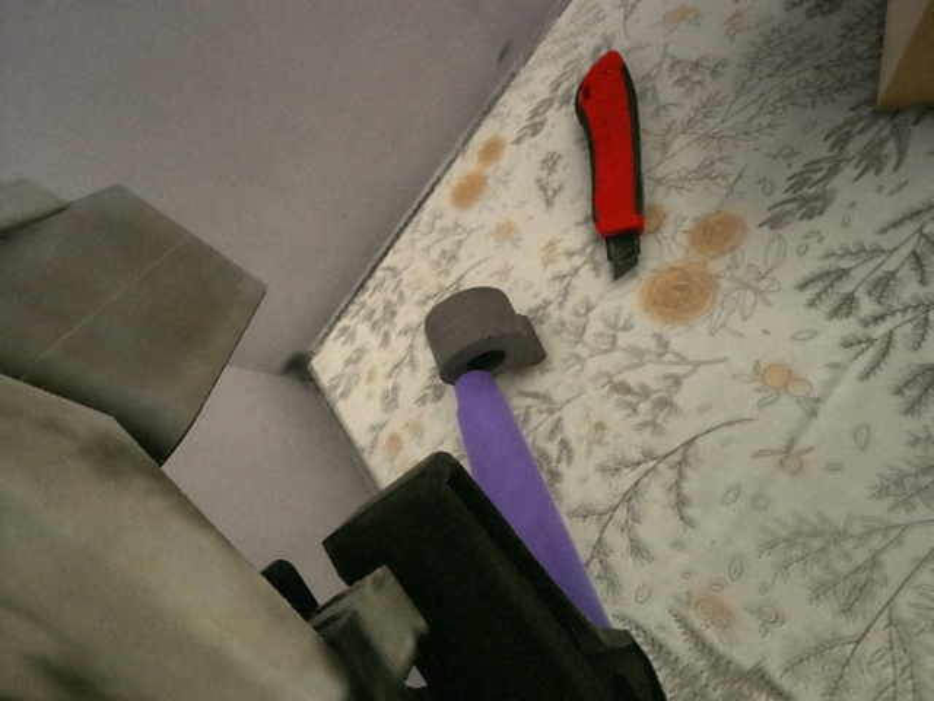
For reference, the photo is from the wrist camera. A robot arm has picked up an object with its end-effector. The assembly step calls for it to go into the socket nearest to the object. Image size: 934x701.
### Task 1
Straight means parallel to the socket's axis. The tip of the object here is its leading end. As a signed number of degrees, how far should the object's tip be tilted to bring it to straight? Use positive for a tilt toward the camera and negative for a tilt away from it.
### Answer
+20°
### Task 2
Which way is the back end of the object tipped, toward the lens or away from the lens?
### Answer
Toward the lens
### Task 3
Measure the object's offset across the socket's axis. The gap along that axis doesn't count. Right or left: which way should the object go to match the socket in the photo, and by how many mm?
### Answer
Right, 12 mm
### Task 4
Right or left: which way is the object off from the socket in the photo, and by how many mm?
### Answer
Left, 12 mm
